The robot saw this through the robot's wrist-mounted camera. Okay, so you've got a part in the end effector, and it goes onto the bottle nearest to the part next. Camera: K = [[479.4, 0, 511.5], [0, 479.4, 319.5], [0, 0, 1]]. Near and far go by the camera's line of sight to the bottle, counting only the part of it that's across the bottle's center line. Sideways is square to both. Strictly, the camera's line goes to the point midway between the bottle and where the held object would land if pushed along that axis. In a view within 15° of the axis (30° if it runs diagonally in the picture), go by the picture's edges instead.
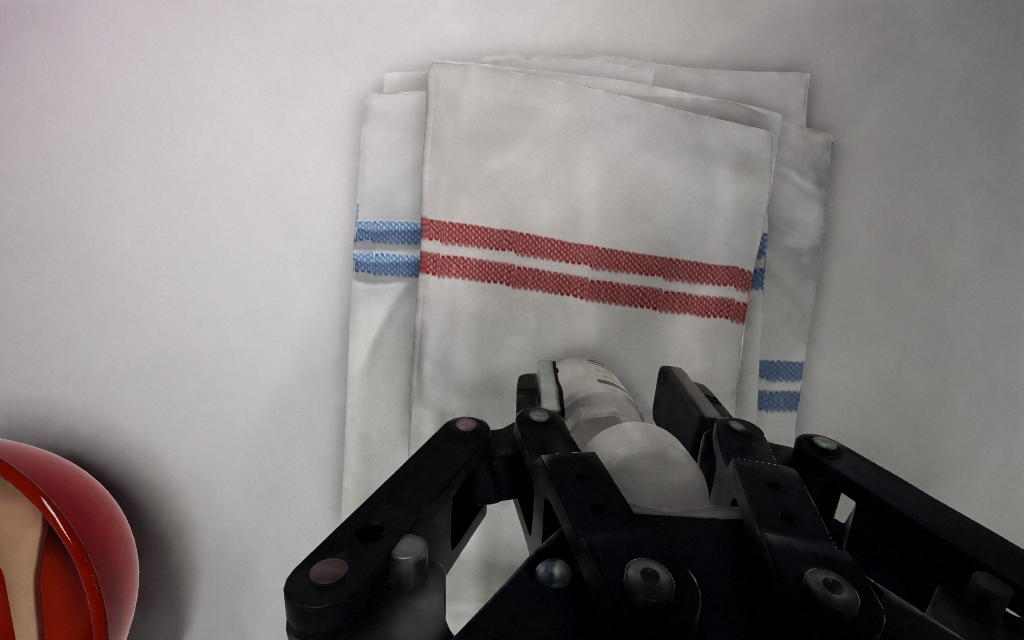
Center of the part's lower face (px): (633, 486)
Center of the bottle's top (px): (603, 452)
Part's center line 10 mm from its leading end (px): (643, 500)
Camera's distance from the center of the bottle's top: 16.4 cm
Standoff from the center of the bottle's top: 30.1 mm
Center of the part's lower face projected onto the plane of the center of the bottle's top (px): (610, 448)
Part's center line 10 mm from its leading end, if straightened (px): (643, 504)

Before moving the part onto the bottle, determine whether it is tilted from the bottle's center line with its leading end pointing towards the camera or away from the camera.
Away

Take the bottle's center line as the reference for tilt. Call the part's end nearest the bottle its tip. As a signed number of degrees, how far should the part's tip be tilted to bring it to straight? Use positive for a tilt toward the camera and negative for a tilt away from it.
+4°

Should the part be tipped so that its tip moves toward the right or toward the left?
Its tip should move toward the right.

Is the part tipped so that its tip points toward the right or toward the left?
Its tip points toward the left.
